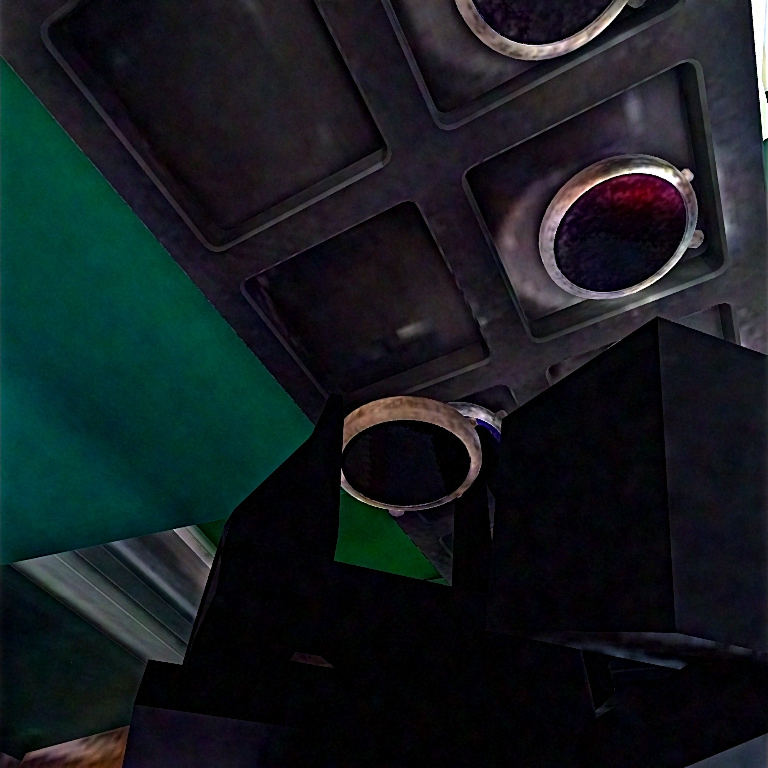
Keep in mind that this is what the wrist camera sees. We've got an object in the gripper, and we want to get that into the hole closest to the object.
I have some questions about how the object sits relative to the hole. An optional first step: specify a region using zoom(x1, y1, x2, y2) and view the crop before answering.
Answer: zoom(200, 70, 660, 530)
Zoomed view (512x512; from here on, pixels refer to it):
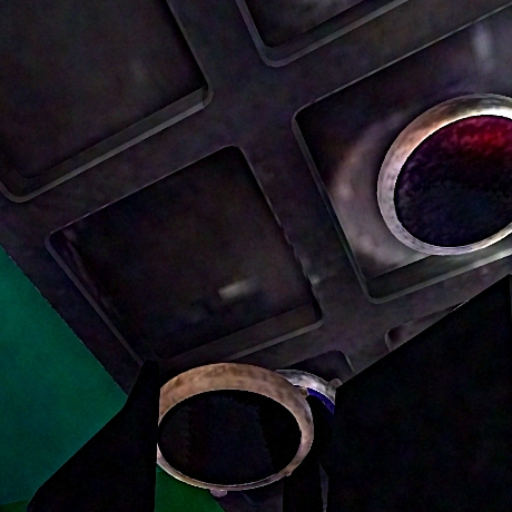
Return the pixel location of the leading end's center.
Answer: (228, 419)
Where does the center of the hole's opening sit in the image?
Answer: (192, 282)
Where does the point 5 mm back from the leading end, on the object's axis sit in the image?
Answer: (228, 433)
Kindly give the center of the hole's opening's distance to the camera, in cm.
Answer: 18.6 cm
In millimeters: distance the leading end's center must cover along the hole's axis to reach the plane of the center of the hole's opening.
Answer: 35.0 mm
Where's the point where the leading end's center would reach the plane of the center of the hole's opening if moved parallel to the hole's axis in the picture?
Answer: (226, 338)
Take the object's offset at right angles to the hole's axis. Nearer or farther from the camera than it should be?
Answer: farther
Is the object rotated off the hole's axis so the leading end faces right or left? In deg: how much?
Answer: right, 0.7°
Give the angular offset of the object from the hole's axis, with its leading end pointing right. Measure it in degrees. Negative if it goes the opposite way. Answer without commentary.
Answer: 0.7
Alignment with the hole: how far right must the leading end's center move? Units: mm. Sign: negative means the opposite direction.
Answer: -10.6
